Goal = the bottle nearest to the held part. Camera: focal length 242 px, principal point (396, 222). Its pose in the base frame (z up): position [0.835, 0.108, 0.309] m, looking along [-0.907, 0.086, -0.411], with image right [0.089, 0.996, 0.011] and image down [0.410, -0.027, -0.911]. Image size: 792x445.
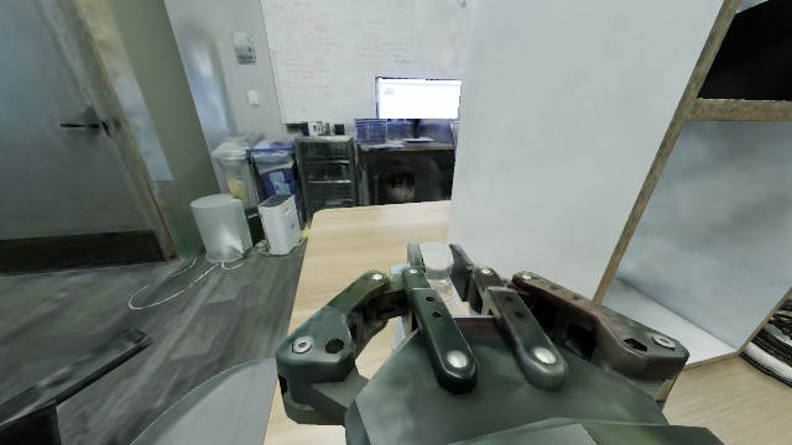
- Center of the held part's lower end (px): (433, 265)
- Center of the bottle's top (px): (438, 277)
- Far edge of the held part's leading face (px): (435, 252)
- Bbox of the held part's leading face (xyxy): [415, 251, 452, 280]
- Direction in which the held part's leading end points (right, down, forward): [-0.03, 0.76, 0.65]
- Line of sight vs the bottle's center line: 54 degrees
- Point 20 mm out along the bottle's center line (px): (440, 253)
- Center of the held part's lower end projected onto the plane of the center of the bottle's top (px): (432, 278)
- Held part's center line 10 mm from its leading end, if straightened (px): (434, 252)
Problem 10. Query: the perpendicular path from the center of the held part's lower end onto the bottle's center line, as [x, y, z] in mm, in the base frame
[-1.3, 4.8, 0.0]
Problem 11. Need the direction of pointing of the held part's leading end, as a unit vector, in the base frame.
[-0.28, 0.01, -0.96]
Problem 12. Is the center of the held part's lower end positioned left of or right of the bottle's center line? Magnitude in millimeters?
Left, 4.2 mm
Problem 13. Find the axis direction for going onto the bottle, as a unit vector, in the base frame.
[0.00, 0.00, -1.00]
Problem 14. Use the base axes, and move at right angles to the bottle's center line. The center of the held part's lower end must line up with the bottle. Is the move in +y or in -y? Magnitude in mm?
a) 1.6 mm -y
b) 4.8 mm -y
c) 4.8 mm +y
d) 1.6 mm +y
c
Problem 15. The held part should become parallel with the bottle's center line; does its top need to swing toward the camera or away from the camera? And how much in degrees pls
Away, 16 degrees
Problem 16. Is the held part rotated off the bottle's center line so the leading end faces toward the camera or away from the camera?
Away
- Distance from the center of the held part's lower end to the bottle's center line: 4.9 mm
